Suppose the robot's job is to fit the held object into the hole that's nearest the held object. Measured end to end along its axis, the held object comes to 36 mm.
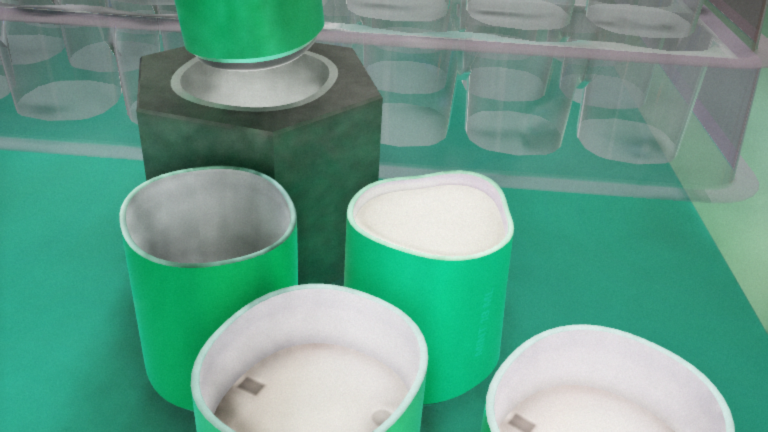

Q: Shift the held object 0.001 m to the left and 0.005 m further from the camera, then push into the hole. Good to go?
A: No. That move goes the wrong way. Tilt the held object's rear end 6.7 degrees to the right, pivoting on its lower end. Move the held object 0.001 m to the left and 0.005 m nearer to the camera. Then push it straight in.
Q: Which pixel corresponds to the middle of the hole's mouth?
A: (256, 74)
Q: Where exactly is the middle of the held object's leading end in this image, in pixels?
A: (259, 51)
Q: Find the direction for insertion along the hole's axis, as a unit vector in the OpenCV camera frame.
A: [-0.05, 0.84, 0.54]
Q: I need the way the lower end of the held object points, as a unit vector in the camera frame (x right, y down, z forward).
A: [0.06, 0.83, 0.55]
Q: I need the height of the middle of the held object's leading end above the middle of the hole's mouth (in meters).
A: 0.003
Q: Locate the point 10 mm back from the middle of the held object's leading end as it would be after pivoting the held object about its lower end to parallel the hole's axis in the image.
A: (257, 5)
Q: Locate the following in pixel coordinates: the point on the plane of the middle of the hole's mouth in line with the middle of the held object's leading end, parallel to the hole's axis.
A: (259, 66)
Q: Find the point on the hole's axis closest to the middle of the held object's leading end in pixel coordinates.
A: (256, 59)
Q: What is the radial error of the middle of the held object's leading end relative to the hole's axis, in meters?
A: 0.005
